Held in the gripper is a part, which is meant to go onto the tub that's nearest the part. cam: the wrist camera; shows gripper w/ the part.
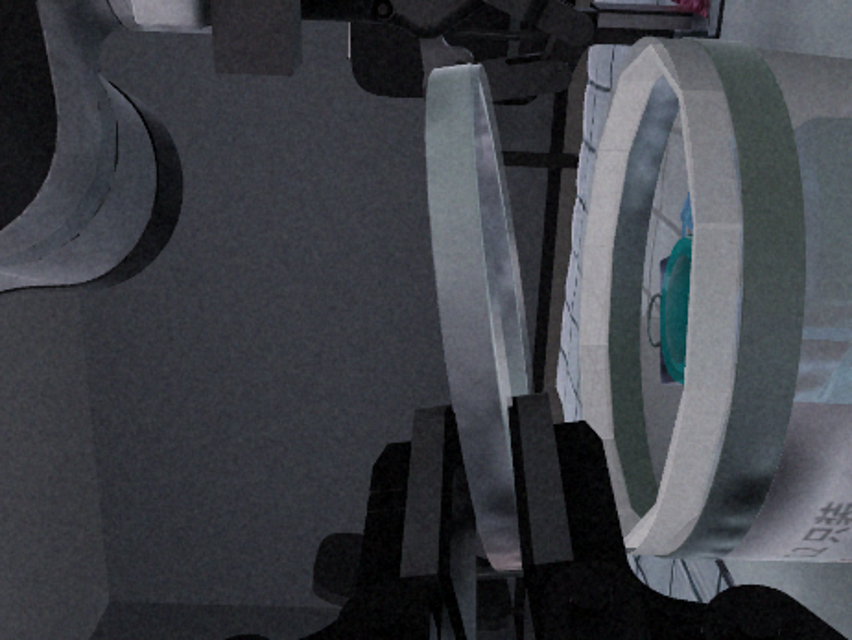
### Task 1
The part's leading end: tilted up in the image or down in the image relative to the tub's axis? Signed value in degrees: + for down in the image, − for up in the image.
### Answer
-9
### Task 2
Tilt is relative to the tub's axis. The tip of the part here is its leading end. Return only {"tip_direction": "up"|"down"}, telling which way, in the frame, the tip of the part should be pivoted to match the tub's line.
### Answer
{"tip_direction": "down"}
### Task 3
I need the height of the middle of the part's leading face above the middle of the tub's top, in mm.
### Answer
19.9 mm
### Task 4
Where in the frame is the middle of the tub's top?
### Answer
(622,294)
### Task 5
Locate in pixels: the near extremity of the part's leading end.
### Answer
(502,328)
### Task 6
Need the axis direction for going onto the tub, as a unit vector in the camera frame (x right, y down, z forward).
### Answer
[1.00, 0.03, 0.02]
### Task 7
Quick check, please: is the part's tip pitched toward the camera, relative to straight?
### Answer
Yes
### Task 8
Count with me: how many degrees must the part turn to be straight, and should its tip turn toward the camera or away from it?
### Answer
9 degrees, away from the camera.
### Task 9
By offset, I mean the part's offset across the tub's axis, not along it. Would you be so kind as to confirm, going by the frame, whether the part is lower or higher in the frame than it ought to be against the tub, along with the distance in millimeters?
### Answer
Lower, 5.2 mm
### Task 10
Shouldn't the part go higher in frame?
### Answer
Yes
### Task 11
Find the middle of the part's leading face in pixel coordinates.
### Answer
(516,316)
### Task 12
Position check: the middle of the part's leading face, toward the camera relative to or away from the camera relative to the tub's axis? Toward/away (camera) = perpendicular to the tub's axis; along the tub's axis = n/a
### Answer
Away
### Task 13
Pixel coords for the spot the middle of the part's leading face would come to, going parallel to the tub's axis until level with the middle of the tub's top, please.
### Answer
(611,320)
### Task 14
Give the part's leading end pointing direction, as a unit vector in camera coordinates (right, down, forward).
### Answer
[0.98, -0.12, -0.13]
